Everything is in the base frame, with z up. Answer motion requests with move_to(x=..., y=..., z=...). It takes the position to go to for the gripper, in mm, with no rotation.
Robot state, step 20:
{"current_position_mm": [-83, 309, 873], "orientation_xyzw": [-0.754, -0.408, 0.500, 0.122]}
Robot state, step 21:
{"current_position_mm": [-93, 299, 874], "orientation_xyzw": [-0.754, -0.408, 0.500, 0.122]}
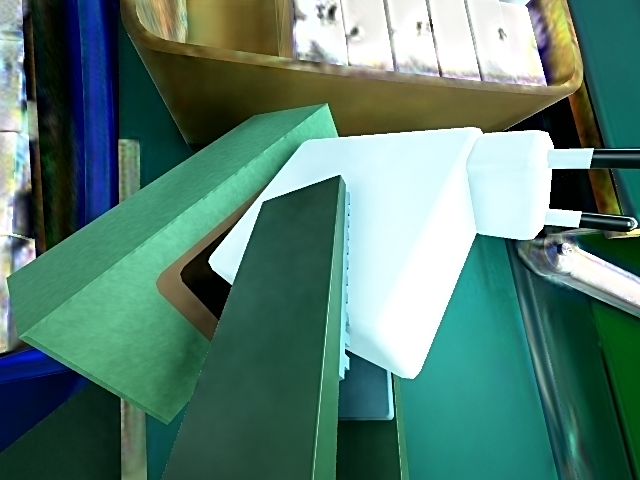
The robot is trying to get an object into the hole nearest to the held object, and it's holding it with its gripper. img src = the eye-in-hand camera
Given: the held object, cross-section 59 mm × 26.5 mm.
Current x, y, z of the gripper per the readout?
[-93, 299, 874]
